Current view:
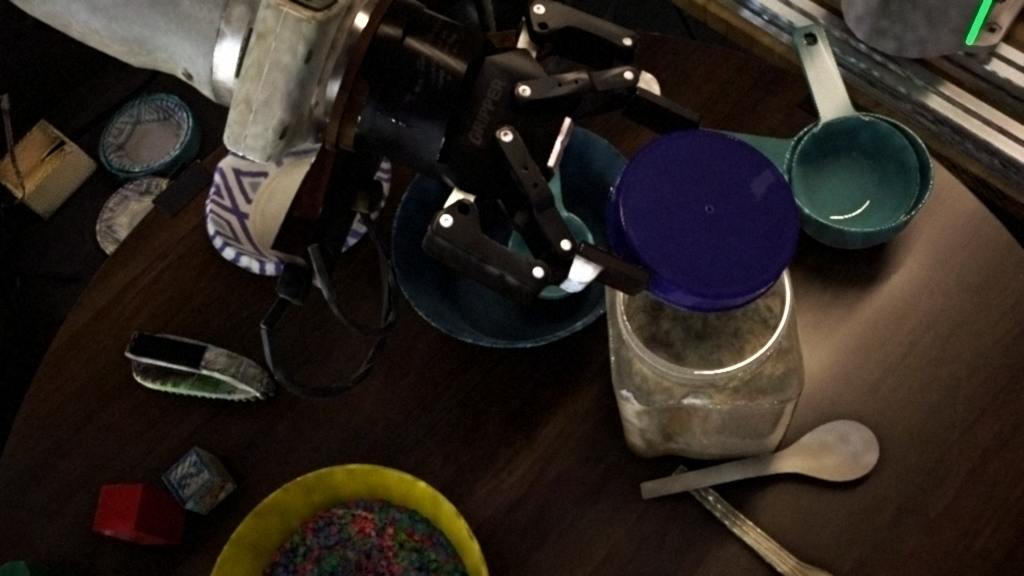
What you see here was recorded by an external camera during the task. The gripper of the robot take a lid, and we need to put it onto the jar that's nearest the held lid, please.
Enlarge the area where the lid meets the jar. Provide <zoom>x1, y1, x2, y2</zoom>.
<zoom>480, 100, 840, 460</zoom>
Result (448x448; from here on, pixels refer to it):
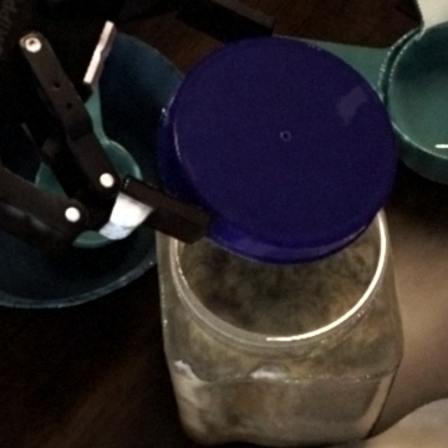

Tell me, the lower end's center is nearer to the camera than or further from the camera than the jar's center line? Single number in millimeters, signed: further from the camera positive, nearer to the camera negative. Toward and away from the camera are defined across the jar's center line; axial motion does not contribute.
+27.9

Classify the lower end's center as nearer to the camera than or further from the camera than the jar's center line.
Further

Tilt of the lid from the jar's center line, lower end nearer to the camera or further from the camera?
Further

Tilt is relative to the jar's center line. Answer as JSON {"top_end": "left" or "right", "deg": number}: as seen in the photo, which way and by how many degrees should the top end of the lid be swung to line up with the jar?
{"top_end": "left", "deg": 17}

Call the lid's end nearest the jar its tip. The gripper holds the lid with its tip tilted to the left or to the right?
The tip is tilted to the left.

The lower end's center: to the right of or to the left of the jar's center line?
Left

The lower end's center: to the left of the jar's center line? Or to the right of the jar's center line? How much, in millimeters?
Left, 3.1 mm

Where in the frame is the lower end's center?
(272, 154)

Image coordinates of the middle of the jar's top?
(276, 239)

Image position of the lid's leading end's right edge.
(385, 172)

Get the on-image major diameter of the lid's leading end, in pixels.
236 px

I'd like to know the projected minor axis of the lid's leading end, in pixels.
203 px

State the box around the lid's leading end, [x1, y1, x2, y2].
[157, 52, 385, 265]

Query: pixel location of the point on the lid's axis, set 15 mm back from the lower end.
(284, 138)

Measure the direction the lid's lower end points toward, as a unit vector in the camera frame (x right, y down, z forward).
[-0.10, 0.35, 0.93]

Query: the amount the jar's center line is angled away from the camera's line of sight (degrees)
24°

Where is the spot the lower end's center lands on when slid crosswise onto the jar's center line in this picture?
(277, 217)

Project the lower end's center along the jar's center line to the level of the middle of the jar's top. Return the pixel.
(271, 179)

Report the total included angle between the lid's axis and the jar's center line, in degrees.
17°
